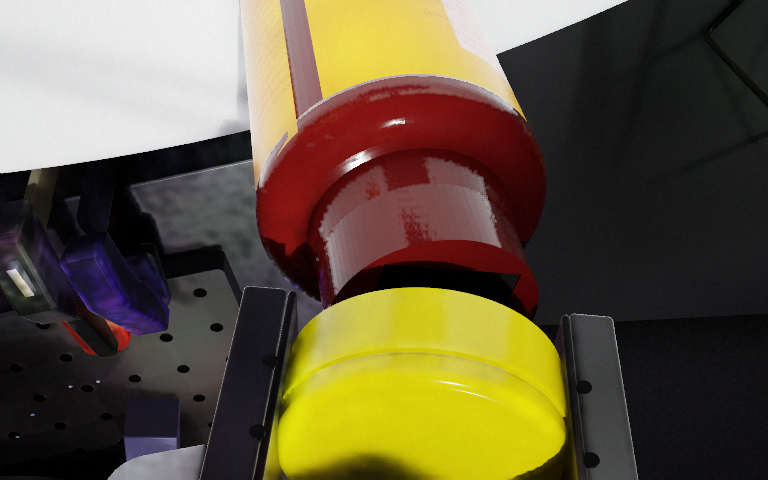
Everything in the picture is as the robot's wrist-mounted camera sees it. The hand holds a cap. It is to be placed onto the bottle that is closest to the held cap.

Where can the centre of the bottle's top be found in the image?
(433, 318)

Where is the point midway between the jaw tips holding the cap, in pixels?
(426, 337)

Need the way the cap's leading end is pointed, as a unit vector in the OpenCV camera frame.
[0.08, -0.71, 0.70]

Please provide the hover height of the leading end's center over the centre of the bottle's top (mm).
8.0 mm

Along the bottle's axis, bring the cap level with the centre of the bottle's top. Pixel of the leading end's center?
(414, 336)

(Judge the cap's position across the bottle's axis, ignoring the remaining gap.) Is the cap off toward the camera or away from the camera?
away from the camera

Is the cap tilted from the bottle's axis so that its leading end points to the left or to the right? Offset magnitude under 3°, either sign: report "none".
right

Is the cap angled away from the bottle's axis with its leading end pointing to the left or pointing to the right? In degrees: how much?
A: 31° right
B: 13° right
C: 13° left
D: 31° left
B
